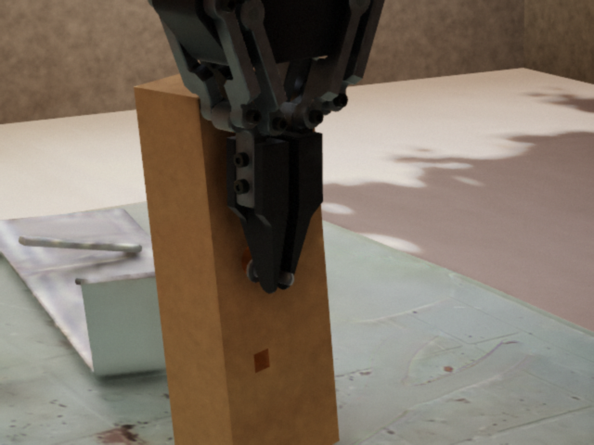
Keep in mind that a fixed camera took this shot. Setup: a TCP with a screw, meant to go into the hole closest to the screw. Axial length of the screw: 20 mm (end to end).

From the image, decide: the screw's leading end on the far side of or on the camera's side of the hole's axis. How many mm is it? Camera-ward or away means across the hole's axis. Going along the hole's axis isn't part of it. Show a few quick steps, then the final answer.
Leading end at [252, 269], hole at [252, 260]
Gap along the axis ≈ 5.1 mm
Pushed straight in, it lands at [243, 266]
Its miss has a component of 7.2 px towards the camera
Scale that way ≈ 1.83 px/mm
Offset = 7.2 / 1.83 = 3.9 mm
Answer: 3.9 mm to the camera's side
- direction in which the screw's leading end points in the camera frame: [-0.70, -0.17, 0.69]
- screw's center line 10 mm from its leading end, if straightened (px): [270, 274]
